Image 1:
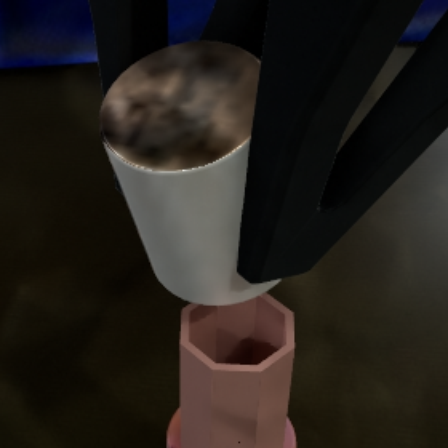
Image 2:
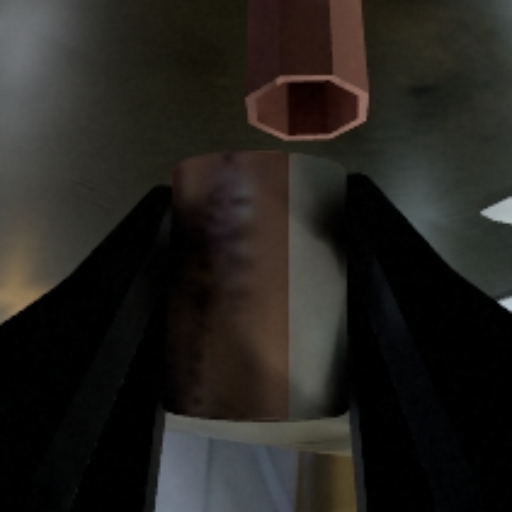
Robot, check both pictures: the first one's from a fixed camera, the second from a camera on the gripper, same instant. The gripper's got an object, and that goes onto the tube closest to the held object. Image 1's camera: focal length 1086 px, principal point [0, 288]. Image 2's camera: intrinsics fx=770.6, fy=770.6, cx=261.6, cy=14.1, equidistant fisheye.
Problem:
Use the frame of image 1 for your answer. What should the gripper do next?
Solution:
Swing the object's rear end 11° right and 10° farther from the camera, pivoting on its leading end. Shift the object 2.8 mm right and 7.8 mm closer to the camera. Then guide it straight on.
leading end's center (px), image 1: [224, 244]
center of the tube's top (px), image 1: [237, 327]
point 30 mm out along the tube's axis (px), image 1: [244, 200]
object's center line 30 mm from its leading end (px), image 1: [190, 128]
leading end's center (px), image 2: [259, 170]
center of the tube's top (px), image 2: [307, 109]
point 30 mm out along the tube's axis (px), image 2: [312, 287]
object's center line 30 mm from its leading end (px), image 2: [256, 374]
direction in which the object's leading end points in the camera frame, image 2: [0.01, -0.91, 0.41]
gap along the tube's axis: 12.8 mm
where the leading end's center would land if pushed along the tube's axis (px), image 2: [260, 98]
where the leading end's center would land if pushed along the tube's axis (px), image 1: [222, 294]

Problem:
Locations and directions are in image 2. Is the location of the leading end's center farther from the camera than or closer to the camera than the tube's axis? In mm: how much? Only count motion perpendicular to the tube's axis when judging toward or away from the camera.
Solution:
closer, 3.4 mm

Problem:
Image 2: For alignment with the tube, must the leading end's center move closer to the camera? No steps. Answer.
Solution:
no
